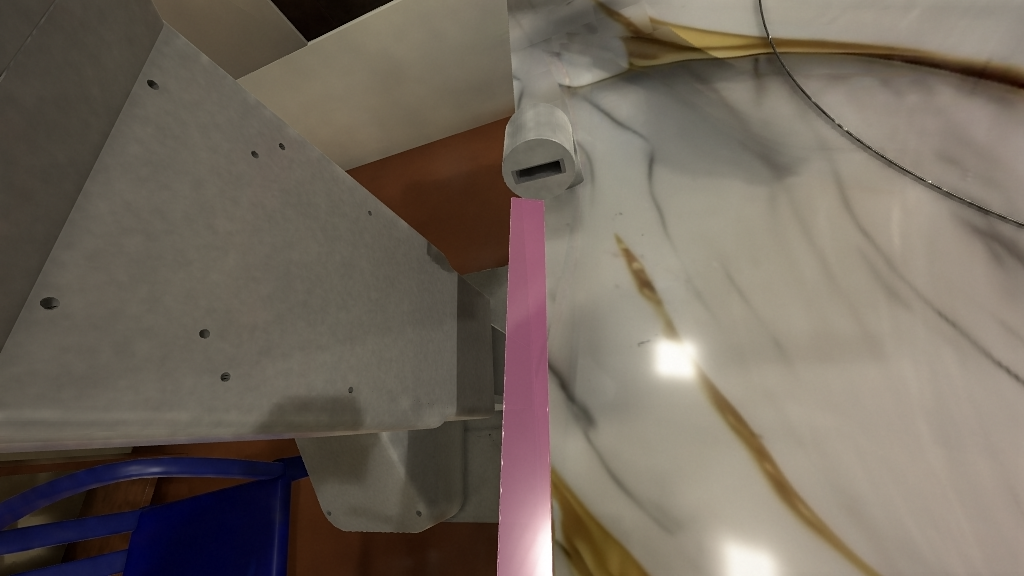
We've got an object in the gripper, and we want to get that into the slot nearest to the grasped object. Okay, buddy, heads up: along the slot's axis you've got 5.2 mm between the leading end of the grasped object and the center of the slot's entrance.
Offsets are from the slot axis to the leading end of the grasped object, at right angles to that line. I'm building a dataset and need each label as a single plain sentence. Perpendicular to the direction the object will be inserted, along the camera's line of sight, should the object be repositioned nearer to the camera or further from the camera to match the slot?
It should be repositioned nearer to the camera.
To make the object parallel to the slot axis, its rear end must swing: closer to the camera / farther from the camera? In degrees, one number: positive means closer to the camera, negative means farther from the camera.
5
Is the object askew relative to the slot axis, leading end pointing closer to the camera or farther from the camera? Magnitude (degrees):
closer, 5°
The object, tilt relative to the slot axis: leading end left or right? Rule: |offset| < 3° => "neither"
neither
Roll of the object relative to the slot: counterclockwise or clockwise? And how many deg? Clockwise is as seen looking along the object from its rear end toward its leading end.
clockwise, 26°
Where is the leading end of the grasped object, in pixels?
(527, 199)
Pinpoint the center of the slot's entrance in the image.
(538, 171)
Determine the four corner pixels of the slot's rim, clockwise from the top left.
(514, 171), (559, 160), (562, 172), (519, 182)
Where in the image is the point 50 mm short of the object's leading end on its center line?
(527, 271)
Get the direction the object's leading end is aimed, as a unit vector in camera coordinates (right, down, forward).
[0.03, -0.86, 0.50]
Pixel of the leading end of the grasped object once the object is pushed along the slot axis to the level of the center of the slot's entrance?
(527, 193)
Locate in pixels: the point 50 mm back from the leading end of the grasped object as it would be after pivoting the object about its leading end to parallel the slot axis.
(526, 266)
